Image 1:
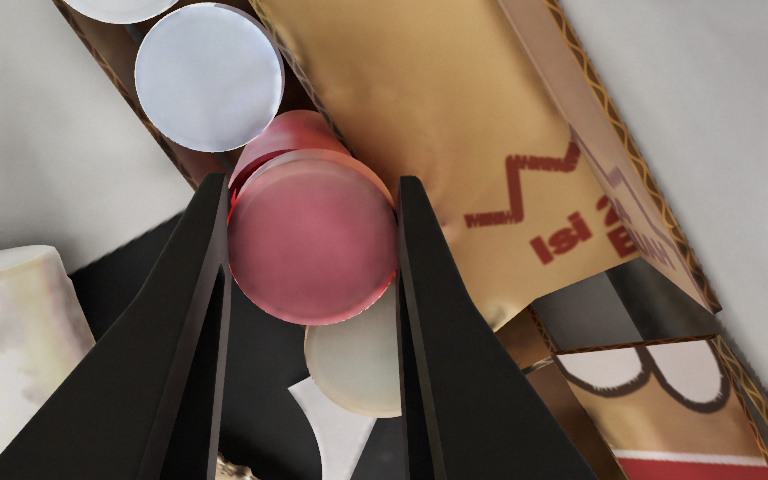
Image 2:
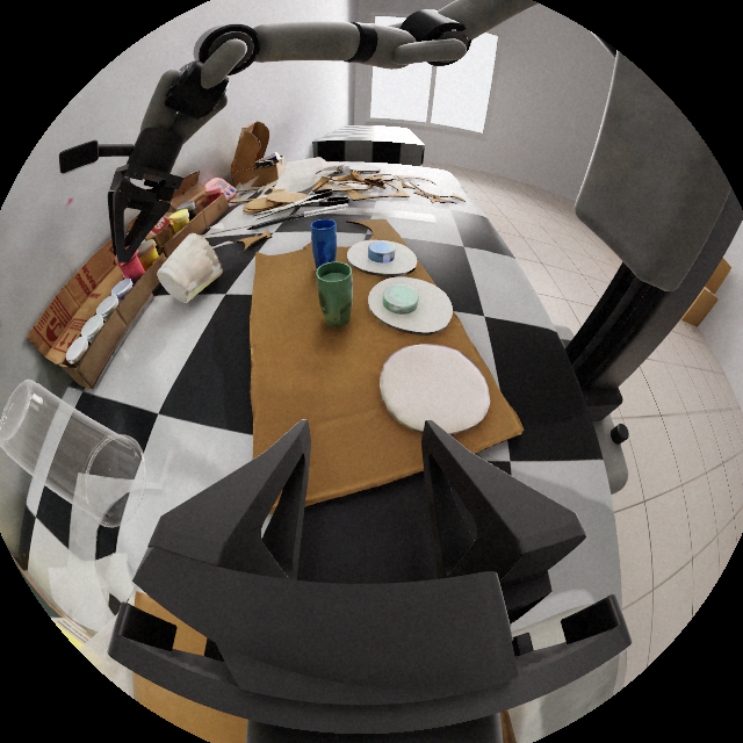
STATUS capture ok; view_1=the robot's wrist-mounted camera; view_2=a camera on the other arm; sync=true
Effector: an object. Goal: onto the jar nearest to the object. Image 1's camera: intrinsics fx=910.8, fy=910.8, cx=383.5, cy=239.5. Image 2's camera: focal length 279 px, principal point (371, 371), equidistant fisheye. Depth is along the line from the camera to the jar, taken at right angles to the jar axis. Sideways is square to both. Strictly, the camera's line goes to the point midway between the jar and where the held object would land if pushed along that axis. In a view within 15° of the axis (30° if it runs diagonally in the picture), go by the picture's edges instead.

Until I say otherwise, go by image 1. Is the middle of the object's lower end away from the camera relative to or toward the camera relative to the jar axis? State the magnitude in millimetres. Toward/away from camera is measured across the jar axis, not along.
Away, 2 mm
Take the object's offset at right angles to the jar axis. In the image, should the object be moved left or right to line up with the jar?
Left
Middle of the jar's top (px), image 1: (293, 216)
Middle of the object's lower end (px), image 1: (315, 230)
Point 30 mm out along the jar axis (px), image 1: (284, 273)
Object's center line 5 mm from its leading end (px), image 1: (313, 238)
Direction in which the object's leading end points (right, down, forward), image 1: [-0.03, -0.30, 0.95]
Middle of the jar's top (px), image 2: (127, 260)
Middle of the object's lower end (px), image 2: (127, 257)
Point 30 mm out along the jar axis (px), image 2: (117, 239)
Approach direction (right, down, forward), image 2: [-0.04, 0.59, 0.81]
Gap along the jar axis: 2 mm
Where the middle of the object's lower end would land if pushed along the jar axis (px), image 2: (128, 258)
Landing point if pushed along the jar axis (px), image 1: (315, 228)
